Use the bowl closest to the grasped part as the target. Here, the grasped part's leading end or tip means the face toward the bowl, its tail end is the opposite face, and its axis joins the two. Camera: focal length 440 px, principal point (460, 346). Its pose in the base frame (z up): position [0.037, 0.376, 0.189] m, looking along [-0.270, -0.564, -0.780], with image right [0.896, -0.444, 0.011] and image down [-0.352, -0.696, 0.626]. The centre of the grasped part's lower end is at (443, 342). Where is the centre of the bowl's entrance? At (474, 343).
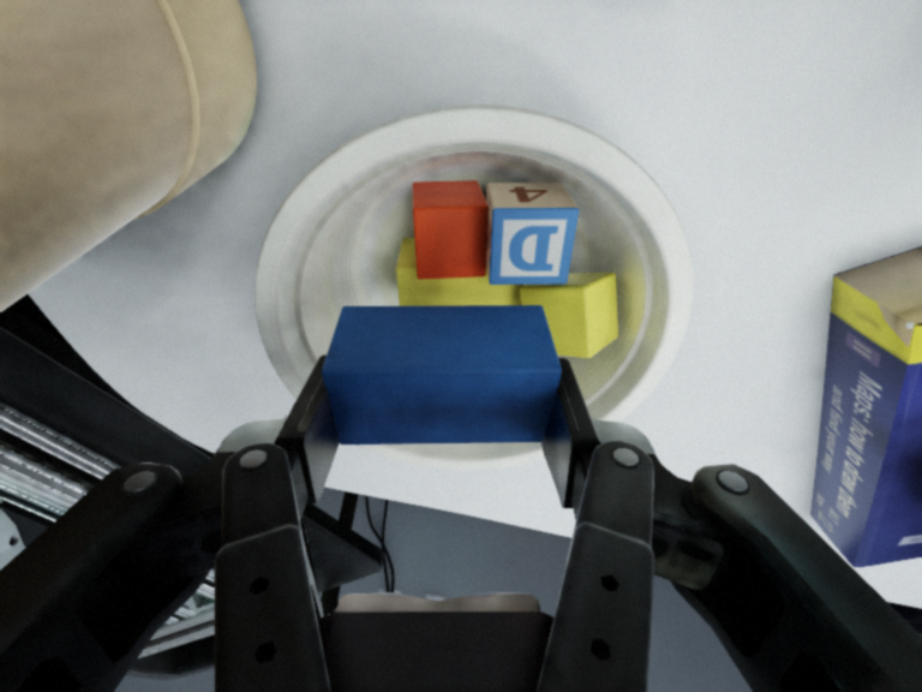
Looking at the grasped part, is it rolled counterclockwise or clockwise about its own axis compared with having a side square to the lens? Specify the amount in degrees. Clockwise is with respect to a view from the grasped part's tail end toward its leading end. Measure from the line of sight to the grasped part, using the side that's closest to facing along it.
counterclockwise, 1.1°
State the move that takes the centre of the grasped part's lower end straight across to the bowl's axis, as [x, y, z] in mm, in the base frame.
[2.1, -19.4, 0.0]
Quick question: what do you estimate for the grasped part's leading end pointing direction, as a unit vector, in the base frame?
[-0.01, 0.01, -1.00]
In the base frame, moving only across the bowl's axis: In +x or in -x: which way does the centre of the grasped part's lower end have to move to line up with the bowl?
+x
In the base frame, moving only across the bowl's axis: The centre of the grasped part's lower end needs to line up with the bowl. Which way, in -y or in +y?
-y
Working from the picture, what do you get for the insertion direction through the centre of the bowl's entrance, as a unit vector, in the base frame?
[0.00, 0.00, -1.00]
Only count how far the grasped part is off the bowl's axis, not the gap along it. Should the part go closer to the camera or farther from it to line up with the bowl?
Farther
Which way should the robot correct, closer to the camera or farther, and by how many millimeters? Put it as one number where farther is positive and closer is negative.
+16.6 mm
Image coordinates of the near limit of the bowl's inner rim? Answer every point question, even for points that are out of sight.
(476, 142)
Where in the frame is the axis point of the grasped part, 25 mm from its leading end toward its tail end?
(443, 400)
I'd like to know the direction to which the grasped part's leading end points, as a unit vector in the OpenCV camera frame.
[-0.03, -0.63, 0.78]
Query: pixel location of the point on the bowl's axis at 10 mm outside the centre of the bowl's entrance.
(475, 361)
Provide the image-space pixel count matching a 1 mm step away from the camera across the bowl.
2.1
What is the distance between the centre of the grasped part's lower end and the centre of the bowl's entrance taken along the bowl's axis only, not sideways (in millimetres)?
19.7 mm
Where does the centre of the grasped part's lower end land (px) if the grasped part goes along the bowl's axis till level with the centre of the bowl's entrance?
(444, 306)
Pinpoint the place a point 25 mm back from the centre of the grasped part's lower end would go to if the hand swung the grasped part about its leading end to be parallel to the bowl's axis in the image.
(441, 400)
